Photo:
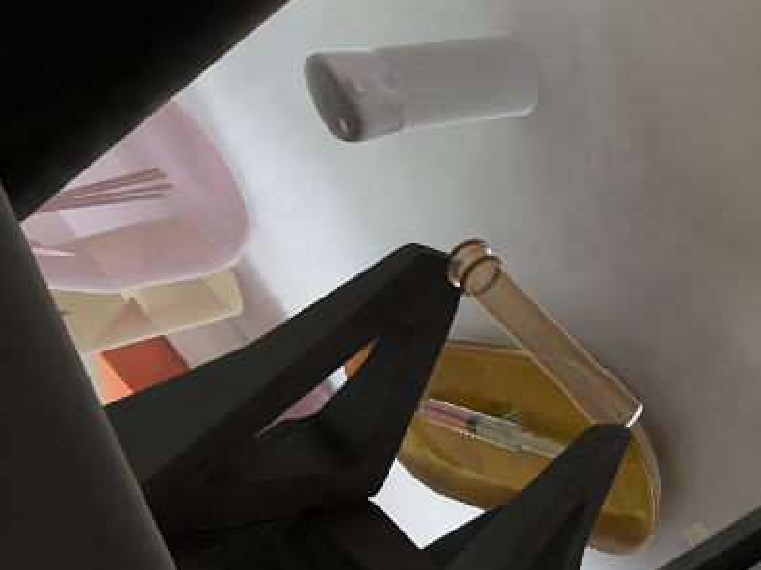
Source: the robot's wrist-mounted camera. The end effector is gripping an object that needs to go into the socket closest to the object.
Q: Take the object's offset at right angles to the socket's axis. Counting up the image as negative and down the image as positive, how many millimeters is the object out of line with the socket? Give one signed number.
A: +6.2 mm

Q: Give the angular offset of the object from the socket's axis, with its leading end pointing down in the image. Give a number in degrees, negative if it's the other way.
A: -16

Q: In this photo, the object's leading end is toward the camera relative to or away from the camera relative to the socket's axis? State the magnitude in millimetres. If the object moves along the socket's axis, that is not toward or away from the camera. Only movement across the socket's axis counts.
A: away, 9.5 mm

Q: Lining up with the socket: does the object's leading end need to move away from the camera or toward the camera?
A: toward

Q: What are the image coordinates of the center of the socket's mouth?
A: (624, 421)

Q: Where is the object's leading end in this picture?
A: (690, 525)

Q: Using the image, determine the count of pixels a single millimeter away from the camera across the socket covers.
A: 1.3

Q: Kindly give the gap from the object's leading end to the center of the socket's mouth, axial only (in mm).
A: 22.0 mm

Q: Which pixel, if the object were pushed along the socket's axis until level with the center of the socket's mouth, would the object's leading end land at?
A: (611, 452)

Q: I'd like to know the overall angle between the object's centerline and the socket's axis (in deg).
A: 16 degrees

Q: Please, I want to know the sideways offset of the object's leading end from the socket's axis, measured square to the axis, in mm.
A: 11.4 mm
